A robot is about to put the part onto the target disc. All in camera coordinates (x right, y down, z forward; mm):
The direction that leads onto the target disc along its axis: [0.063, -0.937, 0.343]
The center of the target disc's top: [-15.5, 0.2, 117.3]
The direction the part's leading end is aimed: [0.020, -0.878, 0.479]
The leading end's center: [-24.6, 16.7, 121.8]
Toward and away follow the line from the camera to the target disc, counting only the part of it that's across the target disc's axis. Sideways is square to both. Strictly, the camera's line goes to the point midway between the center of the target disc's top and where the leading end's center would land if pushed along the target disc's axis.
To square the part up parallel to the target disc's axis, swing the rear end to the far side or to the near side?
far side
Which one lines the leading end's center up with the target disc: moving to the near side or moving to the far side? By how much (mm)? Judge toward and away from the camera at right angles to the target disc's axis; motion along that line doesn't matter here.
near side, 11.3 mm
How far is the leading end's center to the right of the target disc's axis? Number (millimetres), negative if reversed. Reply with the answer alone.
-6.2
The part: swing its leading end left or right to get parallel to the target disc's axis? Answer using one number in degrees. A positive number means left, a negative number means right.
-1
